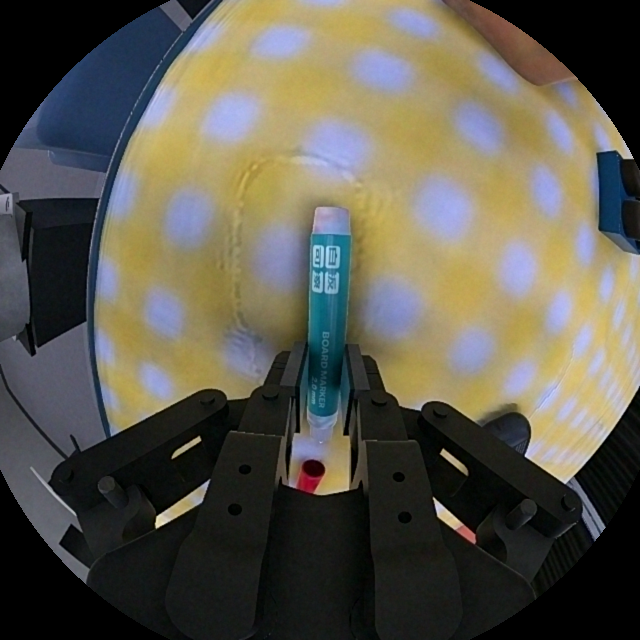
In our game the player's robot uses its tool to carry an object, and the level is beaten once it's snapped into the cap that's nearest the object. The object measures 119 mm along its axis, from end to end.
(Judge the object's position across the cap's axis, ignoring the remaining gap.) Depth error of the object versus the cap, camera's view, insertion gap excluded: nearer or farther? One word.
nearer
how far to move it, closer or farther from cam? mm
farther, 3 mm
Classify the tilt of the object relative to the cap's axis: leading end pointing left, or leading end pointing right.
right
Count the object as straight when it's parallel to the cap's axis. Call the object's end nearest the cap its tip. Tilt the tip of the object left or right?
Left
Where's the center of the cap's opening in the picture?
(313, 468)
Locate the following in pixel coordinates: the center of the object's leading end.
(320, 441)
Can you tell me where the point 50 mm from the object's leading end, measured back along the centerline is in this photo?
(324, 369)
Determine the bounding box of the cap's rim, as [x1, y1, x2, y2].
[303, 460, 323, 476]
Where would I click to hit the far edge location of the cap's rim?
(316, 461)
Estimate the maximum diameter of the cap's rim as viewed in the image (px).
21 px
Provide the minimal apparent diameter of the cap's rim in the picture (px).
16 px
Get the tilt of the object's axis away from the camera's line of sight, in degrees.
41°
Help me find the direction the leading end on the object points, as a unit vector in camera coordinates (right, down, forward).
[-0.04, 0.94, 0.34]
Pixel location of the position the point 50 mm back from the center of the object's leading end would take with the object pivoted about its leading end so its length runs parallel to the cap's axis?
(344, 371)
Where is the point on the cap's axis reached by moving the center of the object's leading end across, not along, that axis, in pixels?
(324, 439)
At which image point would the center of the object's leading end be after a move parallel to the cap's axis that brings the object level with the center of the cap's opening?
(309, 470)
